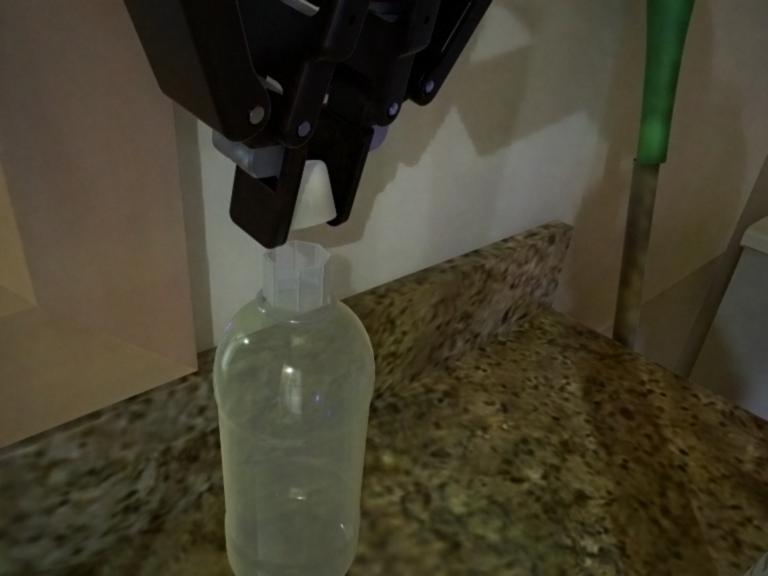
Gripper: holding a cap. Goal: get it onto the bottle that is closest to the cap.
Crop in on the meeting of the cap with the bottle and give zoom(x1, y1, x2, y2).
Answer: zoom(230, 170, 360, 300)
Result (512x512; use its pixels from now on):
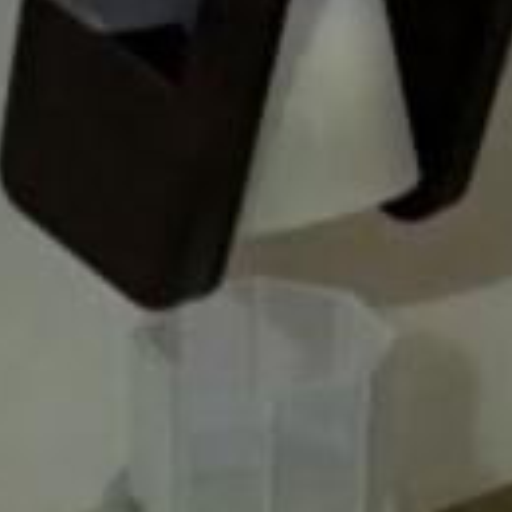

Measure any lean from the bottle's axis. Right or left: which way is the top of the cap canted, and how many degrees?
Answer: Left, 12 degrees

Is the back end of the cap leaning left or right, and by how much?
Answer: Left, 12°

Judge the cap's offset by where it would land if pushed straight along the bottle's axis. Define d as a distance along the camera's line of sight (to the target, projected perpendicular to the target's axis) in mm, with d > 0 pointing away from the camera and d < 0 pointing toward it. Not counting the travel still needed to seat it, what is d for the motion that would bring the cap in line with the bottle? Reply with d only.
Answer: -8.8

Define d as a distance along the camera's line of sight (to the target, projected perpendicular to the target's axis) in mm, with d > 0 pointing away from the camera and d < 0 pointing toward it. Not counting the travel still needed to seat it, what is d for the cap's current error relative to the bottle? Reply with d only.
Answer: 8.8

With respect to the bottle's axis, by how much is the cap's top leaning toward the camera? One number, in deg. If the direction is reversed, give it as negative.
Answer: -15

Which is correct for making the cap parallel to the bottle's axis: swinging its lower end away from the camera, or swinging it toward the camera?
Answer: away

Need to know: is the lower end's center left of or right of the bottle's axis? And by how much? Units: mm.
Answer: 0.4 mm left
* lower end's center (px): (261,208)
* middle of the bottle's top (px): (264,334)
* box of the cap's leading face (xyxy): [100, 171, 419, 249]
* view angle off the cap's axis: 81°
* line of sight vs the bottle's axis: 63°
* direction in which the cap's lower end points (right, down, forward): [0.16, 0.94, 0.29]
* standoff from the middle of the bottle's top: 7.7 mm
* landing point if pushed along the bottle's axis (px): (260,288)
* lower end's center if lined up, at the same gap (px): (265,251)
